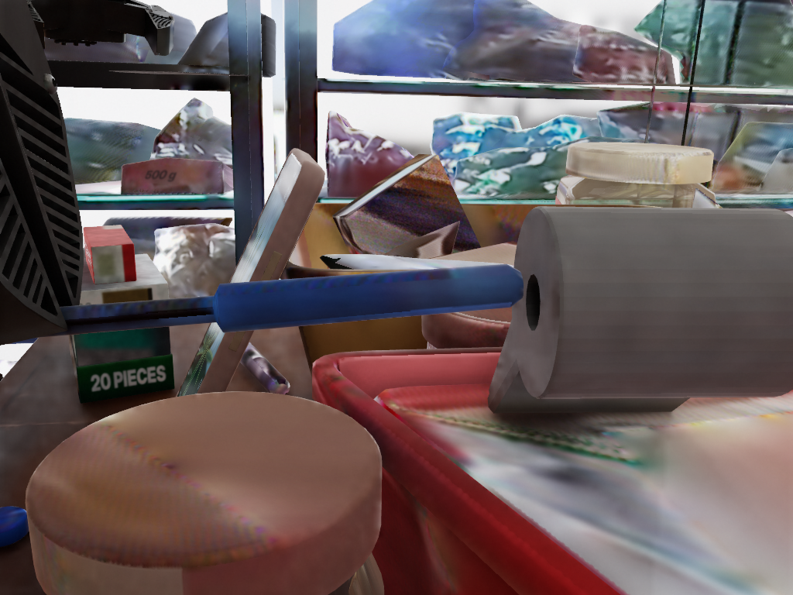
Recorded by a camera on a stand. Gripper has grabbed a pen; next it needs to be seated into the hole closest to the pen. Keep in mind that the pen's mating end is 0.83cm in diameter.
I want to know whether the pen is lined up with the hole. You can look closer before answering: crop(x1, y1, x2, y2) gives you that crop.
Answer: crop(350, 120, 620, 390)
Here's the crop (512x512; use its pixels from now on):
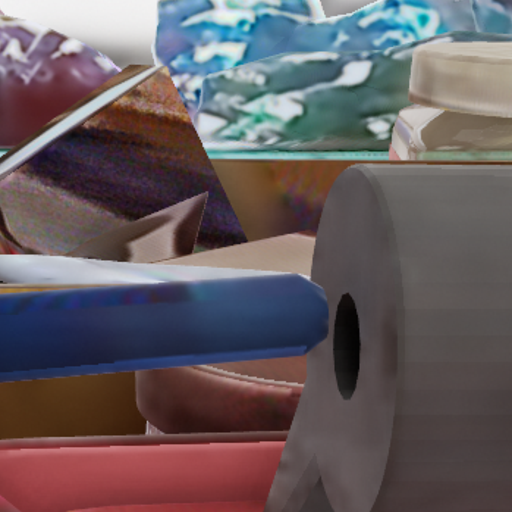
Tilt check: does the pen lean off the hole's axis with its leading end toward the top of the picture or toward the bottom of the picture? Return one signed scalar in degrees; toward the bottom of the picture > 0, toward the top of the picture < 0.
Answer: -4.6
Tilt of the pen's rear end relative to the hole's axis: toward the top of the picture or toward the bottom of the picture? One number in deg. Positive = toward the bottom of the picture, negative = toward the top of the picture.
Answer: 4.6
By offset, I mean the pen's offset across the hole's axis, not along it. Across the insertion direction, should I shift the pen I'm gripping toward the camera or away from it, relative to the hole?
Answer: I should shift it away from the camera.
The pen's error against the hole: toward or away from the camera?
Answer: Toward
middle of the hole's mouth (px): x=346, y=346
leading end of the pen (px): x=322, y=312
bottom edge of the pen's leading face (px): x=325, y=349
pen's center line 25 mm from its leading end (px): x=61, y=333
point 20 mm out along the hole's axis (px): x=150, y=346
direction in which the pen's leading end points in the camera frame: [1.00, -0.08, 0.06]
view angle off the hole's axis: 75.7°
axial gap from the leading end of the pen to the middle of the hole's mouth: 4 mm
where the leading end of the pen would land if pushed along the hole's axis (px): x=368, y=313
